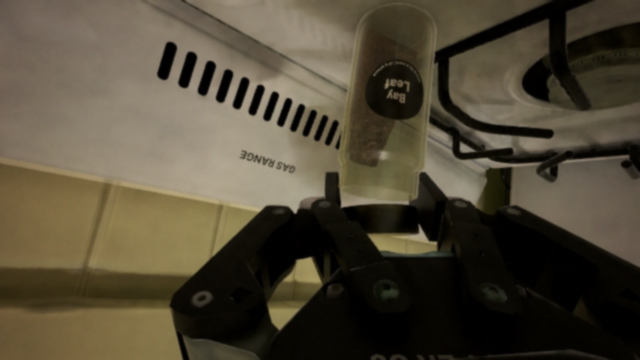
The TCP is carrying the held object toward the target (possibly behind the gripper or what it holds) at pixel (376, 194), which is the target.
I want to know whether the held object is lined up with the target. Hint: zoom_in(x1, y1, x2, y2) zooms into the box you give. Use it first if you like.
zoom_in(320, 120, 450, 250)
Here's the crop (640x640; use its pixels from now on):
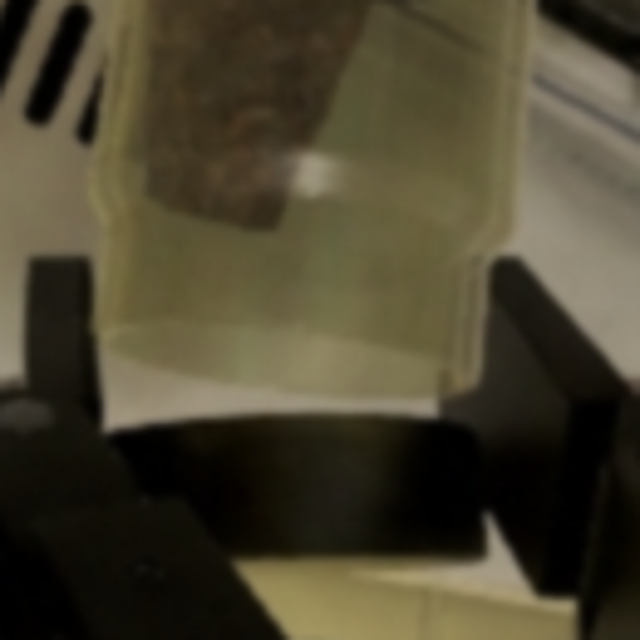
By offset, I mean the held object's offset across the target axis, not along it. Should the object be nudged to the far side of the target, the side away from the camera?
No
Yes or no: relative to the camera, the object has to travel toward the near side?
Yes
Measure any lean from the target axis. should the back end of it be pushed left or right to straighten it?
left
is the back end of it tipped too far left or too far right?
right
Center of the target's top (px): [278, 365]
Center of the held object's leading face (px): [273, 439]
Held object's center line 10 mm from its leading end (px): [278, 530]
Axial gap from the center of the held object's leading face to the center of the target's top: 5.3 mm
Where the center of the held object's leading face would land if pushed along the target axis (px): [278, 392]
